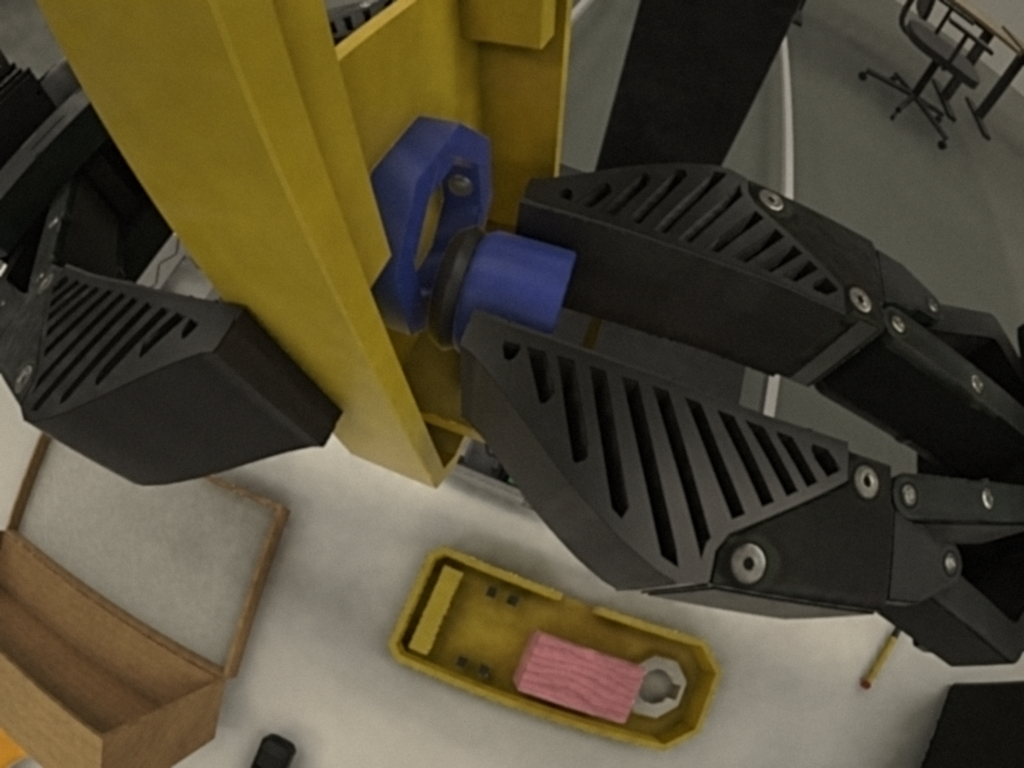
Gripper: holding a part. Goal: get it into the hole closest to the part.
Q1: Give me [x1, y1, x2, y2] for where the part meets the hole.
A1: [230, 140, 600, 510]
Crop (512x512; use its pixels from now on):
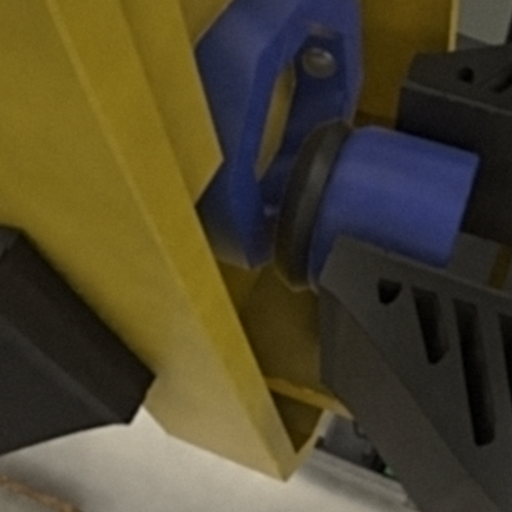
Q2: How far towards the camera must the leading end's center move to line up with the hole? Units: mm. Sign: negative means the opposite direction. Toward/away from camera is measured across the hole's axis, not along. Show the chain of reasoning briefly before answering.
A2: Leading end at (300, 199), hole at (306, 127)
Gap along the axis ≈ 2.5 mm
Pushed straight in, it lands at (282, 194)
Its miss has a component of 4.6 px closer to the camera
Scale that way ≈ 2.81 px/mm
Offset = 4.6 / 2.81 = 1.6 mm
Answer: -1.6
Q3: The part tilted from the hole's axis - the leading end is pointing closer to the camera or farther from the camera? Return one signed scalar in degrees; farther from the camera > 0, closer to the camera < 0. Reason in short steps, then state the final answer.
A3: If it were straight, the part would be seen about 71° from end-on
It's seen about 77° from end-on
Its tail end leans 77 - 71 = 6° farther from the camera, so its leading end points closer to the camera
Answer: -6
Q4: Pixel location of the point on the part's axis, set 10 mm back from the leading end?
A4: (378, 221)
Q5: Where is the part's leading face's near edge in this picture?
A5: (279, 198)
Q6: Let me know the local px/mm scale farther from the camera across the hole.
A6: 2.8
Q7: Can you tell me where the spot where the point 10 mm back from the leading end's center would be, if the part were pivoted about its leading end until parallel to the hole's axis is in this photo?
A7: (376, 221)
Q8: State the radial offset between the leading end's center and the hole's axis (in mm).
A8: 9.1
